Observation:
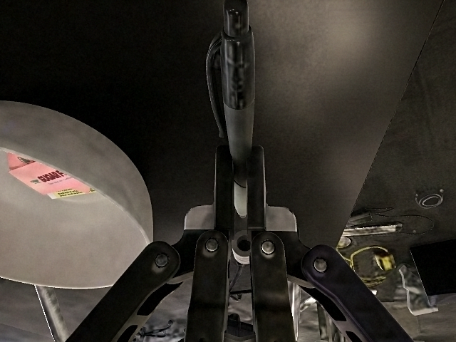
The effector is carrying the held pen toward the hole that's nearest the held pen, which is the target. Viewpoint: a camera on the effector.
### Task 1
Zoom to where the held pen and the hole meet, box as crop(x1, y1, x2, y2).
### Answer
crop(200, 180, 300, 280)
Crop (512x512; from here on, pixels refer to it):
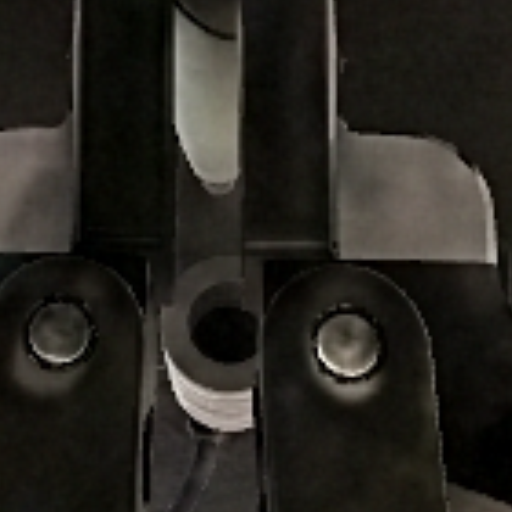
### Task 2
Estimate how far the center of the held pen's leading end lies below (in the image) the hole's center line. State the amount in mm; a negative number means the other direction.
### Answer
-14.5
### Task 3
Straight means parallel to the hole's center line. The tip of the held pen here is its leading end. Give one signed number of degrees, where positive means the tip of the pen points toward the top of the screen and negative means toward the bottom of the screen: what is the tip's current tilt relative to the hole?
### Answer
-4
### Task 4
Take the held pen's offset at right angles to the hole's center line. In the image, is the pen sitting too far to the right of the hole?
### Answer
No
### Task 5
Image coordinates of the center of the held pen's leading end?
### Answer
(219, 180)
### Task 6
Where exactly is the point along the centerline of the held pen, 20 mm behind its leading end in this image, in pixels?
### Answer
(217, 121)
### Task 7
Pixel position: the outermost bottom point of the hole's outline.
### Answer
(229, 364)
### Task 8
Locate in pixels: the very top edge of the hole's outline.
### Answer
(227, 282)
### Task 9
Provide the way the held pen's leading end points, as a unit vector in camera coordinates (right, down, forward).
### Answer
[0.05, 0.47, 0.88]
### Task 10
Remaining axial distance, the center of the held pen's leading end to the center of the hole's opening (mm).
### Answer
Can't tell exactly from nearly end-on: probably 0 to 22 mm. A side view would settle it.
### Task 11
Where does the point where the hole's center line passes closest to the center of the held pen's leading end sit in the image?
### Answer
(227, 295)
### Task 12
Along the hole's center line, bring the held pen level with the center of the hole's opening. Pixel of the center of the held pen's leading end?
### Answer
(220, 215)
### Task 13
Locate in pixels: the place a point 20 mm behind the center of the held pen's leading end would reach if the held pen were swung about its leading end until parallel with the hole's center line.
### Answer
(217, 133)
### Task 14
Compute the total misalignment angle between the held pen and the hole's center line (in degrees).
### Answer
4
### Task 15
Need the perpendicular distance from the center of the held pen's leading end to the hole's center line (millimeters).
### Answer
14.6
